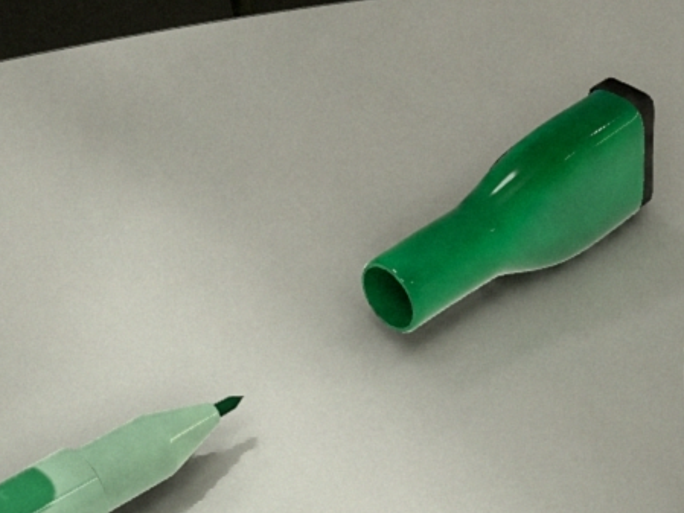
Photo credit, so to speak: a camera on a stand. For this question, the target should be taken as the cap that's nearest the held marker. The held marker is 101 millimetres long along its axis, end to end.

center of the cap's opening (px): (388,297)
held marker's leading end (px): (244,395)
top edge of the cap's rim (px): (369,268)
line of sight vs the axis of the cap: 58.3°
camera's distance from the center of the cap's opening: 34.8 cm
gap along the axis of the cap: 25 mm
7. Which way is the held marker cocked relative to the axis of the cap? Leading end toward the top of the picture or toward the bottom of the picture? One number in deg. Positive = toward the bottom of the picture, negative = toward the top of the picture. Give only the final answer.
3.5
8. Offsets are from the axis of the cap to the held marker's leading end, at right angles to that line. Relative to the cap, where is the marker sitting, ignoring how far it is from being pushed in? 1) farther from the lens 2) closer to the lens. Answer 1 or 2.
1
